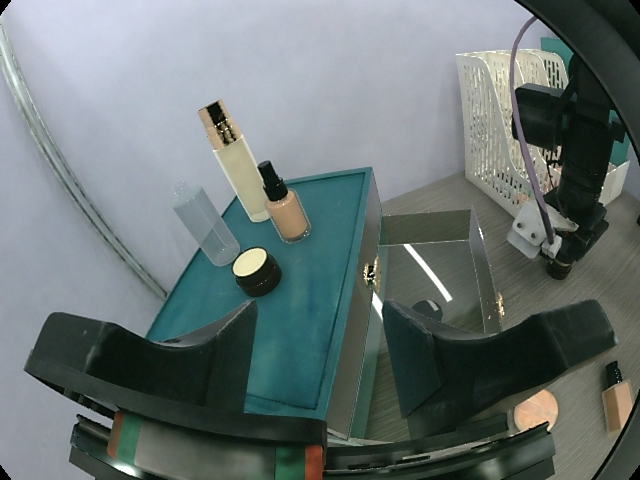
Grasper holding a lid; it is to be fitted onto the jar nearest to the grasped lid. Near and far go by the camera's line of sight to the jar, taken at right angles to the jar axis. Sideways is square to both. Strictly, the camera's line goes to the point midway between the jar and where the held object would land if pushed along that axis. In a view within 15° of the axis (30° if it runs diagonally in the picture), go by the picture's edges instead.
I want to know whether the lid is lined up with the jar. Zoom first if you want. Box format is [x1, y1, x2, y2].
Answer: [510, 210, 610, 310]
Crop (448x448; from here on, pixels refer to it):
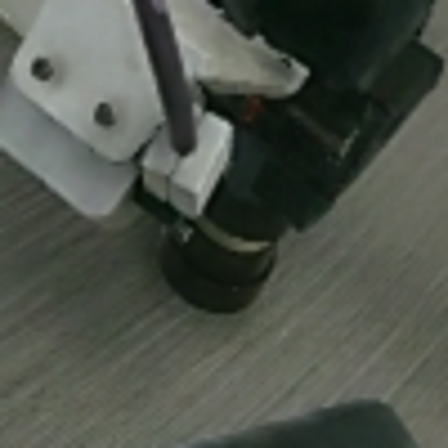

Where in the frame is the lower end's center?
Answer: (244, 192)

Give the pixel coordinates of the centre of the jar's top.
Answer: (234, 210)

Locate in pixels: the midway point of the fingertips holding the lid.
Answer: (243, 188)

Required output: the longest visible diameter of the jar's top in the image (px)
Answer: 105

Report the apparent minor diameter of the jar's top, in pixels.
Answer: 76

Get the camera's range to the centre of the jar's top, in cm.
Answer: 46.9 cm

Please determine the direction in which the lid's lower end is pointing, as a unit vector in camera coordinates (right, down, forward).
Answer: [0.30, 0.72, 0.62]

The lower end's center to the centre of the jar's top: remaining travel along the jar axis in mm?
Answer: 9.0 mm

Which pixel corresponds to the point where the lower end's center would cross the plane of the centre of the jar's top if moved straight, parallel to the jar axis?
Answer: (236, 210)
